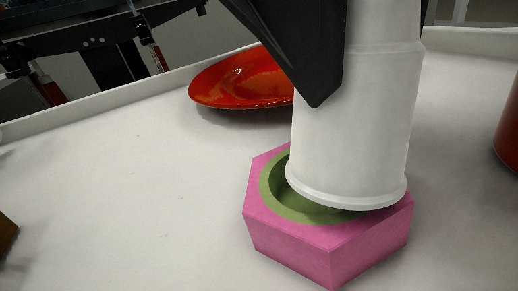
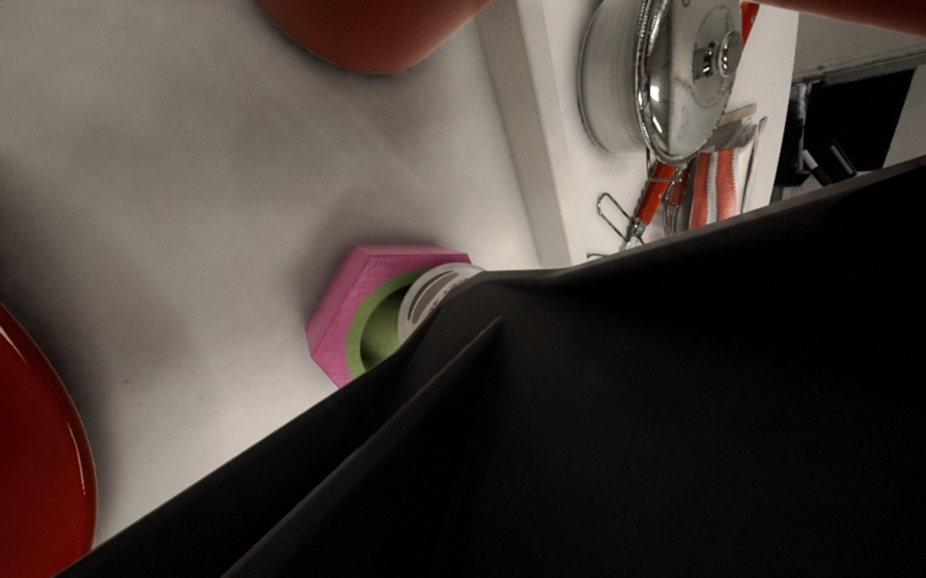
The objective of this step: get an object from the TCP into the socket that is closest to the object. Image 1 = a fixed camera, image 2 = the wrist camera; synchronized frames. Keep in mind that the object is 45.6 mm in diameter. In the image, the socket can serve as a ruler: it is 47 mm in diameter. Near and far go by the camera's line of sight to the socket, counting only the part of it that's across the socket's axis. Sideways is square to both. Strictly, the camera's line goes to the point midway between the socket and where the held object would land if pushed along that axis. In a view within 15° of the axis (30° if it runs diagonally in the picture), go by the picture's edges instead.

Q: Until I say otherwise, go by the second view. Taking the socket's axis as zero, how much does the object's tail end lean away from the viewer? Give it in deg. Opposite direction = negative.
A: -14
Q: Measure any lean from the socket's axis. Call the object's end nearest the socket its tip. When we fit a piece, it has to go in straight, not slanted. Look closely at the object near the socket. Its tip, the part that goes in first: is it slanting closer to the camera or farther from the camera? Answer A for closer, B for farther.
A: B
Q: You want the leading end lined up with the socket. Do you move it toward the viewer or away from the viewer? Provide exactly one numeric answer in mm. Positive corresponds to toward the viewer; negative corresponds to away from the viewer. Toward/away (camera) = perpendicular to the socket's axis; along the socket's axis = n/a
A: +2
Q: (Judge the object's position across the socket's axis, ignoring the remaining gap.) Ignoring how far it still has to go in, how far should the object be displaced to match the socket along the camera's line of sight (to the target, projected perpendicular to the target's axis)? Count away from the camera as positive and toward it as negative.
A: -2 mm
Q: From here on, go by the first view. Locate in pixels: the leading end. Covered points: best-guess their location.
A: (341, 175)
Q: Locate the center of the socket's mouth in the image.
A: (317, 174)
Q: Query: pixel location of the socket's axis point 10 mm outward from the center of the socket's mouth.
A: (315, 157)
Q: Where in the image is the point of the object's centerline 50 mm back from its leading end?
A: (356, 41)
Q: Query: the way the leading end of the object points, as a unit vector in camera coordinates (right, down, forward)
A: [0.04, 0.91, 0.40]
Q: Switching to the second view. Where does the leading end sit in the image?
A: (456, 321)
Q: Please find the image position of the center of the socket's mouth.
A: (420, 338)
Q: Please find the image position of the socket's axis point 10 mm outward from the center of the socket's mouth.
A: (431, 349)
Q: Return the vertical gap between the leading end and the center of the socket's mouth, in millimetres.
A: 9 mm
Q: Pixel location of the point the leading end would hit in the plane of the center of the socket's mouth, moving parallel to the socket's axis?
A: (446, 314)
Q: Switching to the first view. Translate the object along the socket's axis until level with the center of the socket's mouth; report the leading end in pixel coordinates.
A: (342, 190)
